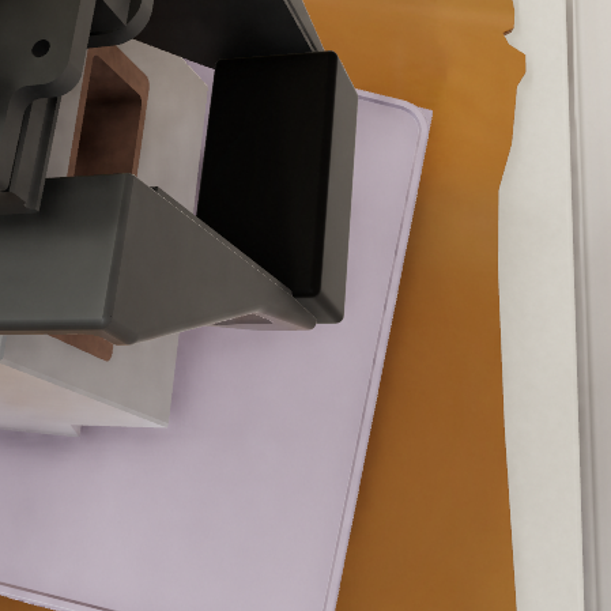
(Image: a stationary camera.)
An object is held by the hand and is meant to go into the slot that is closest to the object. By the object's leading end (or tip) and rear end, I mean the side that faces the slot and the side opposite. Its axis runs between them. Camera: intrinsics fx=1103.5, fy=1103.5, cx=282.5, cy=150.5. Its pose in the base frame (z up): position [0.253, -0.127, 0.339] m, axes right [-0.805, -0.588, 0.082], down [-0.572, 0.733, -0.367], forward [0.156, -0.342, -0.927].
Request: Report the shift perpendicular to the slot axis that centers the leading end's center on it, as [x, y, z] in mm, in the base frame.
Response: [1.2, 2.6, 5.2]
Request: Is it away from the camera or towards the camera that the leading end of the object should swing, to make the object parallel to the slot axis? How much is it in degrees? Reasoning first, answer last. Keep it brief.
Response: If it were straight, the object would be seen about 67° from end-on
It's seen about 69° from end-on
Its rear end leans 69 - 67 = 2° away from the camera, so its leading end points towards the camera
=> Away, 2 degrees
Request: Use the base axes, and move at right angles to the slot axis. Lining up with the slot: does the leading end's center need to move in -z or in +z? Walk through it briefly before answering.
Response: Move down in the image ≈ -0.7 mm, along [-0.62, 0.71, -0.33]
Move away from the camera ≈ -5.9 mm, along [-0.14, -0.51, -0.85]
z: -0.7 × -0.33 + -5.9 × -0.85 = 5.2 mm
=> +z
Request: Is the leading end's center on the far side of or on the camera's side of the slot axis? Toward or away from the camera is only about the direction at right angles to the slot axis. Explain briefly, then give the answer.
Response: Leading end at [216, 189], slot at [101, 192]
Gap along the axis ≈ 22.9 mm
Pushed straight in, it lands at [115, 194]
Its miss has a component of 14.0 px away from the camera
Scale that way ≈ 2.38 px/mm
Offset = 14.0 / 2.38 = 5.9 mm
=> Far side
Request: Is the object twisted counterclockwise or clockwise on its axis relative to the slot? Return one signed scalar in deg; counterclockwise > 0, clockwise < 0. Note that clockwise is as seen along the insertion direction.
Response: -2
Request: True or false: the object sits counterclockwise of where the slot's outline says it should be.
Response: False.
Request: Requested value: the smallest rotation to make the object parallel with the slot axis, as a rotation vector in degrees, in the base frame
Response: [-1, 2, 0]
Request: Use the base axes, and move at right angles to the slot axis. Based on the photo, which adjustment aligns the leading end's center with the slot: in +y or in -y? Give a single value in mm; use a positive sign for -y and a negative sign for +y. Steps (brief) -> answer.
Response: Move down in the image ≈ -0.7 mm, along [-0.62, 0.71, -0.33]
Move away from the camera ≈ -5.9 mm, along [-0.14, -0.51, -0.85]
y: -0.7 × 0.71 + -5.9 × -0.51 = 2.5 mm
=> -2.5
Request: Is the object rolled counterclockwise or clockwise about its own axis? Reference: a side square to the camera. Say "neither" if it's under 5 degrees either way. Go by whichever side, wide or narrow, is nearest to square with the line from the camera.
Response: Clockwise
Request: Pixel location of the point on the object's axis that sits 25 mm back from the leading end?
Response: [336, 185]
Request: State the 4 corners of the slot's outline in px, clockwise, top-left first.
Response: [93, 51], [142, 97], [109, 333], [52, 304]
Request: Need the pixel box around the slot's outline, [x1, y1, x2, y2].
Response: [52, 51, 142, 333]
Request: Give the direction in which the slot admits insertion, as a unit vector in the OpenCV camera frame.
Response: [-0.94, 0.06, 0.34]
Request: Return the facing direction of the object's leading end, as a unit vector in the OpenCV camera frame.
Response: [-0.95, 0.05, 0.31]
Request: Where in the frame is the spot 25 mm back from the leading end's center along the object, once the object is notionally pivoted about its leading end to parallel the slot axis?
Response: [335, 184]
